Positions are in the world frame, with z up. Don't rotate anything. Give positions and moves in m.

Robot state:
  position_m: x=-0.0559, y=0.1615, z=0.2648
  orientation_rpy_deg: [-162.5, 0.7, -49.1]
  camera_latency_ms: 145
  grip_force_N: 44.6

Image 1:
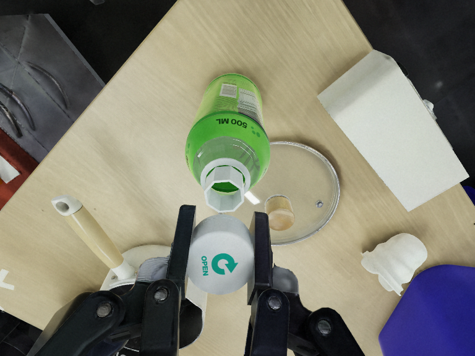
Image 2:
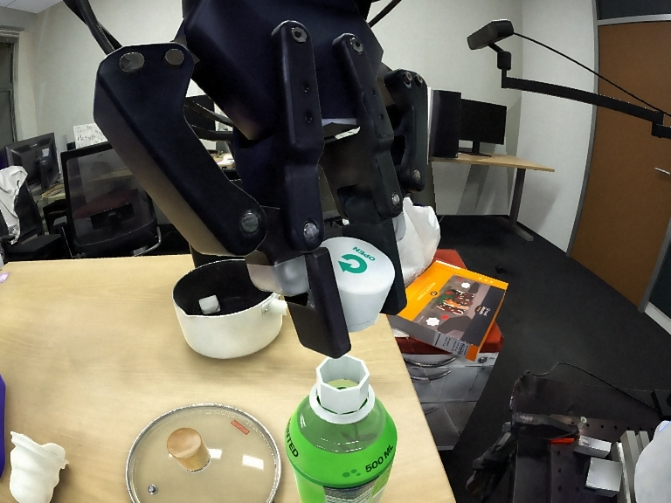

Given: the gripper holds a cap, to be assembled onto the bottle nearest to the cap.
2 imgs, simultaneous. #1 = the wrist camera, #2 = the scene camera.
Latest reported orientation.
[-162.5, 0.7, -49.1]
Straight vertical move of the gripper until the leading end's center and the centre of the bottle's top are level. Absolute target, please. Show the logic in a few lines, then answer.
Now at x=-0.0559, y=0.1615, z=0.2648
Move by x=0.0000, y=0.0000, z=-0.0391
x: -0.0559 + 0.0000 = -0.0559
y: 0.1615 + 0.0000 = 0.1615
z: 0.2648 - 0.0391 = 0.2257
Final answer: x=-0.0559, y=0.1615, z=0.2257
